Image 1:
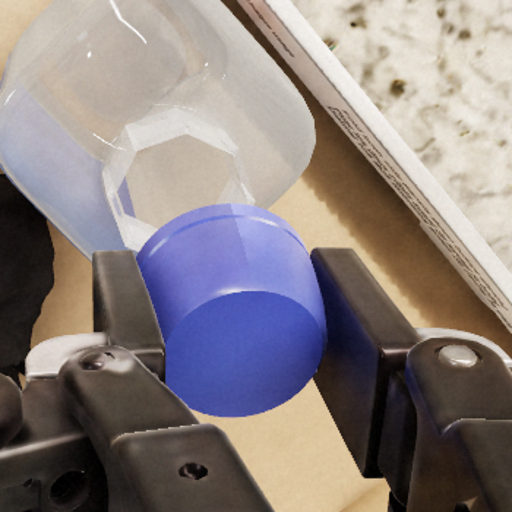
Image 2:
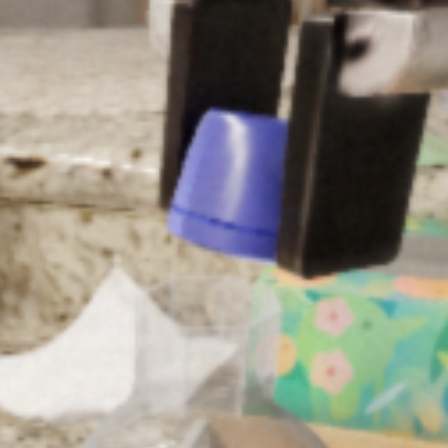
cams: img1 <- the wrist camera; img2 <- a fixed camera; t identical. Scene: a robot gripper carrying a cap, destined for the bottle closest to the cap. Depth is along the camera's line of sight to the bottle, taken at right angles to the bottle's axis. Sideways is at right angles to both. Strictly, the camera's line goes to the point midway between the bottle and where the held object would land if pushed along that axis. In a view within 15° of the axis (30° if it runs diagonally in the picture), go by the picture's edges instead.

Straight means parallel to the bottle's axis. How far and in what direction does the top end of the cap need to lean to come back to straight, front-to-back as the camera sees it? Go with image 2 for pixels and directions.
10° toward the camera
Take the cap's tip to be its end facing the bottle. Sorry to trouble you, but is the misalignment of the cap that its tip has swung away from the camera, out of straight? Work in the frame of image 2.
No
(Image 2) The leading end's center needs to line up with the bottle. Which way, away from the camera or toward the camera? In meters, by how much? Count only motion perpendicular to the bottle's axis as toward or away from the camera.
0.0127 m toward
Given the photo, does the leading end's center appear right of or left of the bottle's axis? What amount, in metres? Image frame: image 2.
0.0072 m right
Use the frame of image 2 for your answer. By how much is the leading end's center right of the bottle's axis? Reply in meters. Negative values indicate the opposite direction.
+0.0072
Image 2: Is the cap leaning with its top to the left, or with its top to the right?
Top to the right
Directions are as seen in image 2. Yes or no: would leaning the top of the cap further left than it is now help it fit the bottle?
yes
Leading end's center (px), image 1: [217, 279]
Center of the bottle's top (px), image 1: [181, 197]
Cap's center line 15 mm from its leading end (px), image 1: [234, 331]
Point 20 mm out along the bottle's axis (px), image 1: [197, 231]
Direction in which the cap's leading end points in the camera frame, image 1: [-0.04, -0.51, 0.86]
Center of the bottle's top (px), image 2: [206, 301]
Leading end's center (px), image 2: [251, 246]
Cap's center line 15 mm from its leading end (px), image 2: [272, 160]
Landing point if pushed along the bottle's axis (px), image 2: [248, 275]
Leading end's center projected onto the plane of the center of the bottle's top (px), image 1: [213, 268]
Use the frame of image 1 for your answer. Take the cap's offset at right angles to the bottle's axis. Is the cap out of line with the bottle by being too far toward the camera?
No
